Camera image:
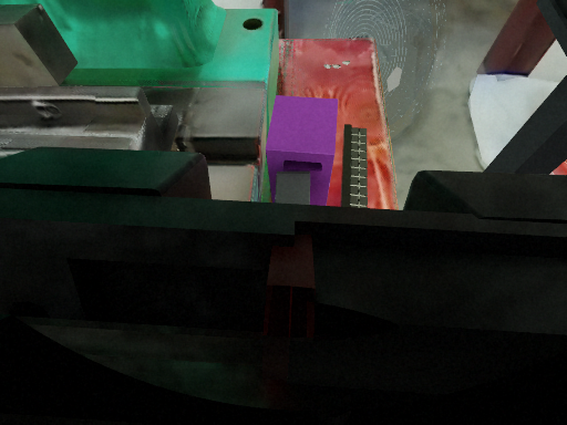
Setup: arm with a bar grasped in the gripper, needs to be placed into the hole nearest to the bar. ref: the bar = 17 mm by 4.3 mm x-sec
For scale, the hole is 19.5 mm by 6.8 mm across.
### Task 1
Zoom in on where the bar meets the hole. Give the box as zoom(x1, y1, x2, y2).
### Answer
zoom(230, 140, 350, 260)
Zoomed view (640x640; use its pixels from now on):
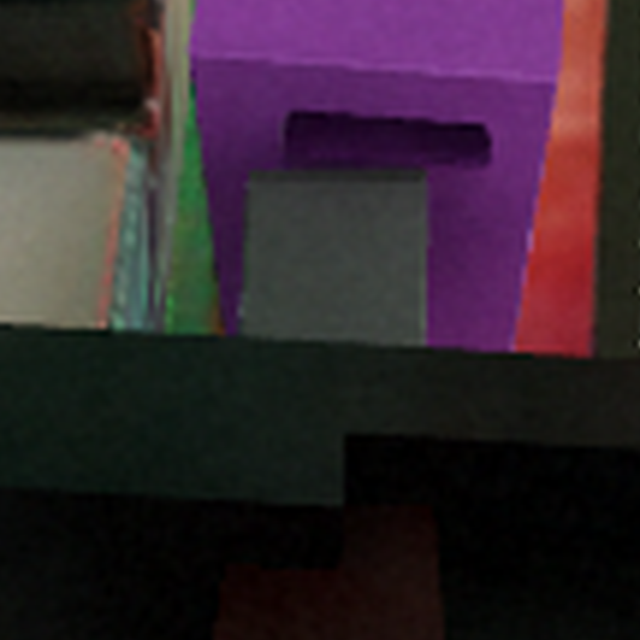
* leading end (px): (337, 171)
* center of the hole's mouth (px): (384, 139)
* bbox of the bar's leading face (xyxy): [248, 163, 428, 179]
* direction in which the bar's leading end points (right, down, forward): [0.04, -0.97, 0.26]
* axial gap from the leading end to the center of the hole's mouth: 1 mm
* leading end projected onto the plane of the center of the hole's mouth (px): (339, 161)
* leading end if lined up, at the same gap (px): (383, 149)
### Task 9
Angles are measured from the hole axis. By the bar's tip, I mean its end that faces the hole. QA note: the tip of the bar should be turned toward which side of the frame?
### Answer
Right
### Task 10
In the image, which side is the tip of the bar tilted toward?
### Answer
Left
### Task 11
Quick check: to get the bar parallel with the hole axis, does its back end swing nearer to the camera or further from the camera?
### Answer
nearer
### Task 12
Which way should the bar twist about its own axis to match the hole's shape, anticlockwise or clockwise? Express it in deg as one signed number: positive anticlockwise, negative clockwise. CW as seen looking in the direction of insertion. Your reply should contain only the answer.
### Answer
-2
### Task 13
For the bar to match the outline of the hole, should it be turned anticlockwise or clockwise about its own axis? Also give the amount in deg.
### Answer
clockwise, 2°
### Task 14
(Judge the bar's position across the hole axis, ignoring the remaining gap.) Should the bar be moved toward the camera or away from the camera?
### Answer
toward the camera
